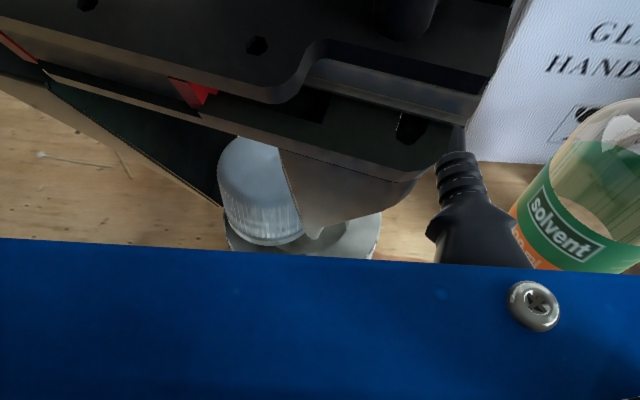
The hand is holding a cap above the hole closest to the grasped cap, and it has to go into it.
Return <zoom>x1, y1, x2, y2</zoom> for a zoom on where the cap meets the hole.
<zoom>110, 20, 420, 330</zoom>
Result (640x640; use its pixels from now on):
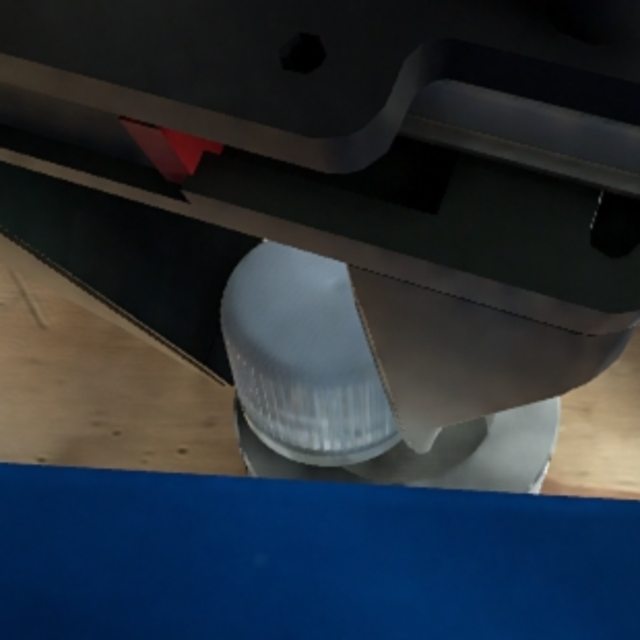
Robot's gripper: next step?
Move the cap 0.0109 m right and 0.0021 m closer to the camera. Then push it straight in.
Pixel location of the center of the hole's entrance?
(398, 392)
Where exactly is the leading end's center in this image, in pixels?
(334, 383)
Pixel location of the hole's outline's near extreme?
(405, 482)
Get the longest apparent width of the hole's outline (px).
197 px
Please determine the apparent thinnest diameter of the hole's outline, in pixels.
167 px
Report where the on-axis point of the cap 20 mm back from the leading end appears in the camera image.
(327, 309)
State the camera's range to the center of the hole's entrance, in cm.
13.8 cm
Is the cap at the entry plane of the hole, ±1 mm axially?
yes
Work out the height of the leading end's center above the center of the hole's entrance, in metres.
0.0007 m
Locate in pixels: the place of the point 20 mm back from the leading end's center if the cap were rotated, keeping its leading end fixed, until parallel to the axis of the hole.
(326, 311)
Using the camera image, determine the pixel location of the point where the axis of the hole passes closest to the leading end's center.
(398, 390)
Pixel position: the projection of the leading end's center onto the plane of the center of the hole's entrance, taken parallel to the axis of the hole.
(334, 386)
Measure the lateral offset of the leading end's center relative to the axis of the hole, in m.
0.0111 m
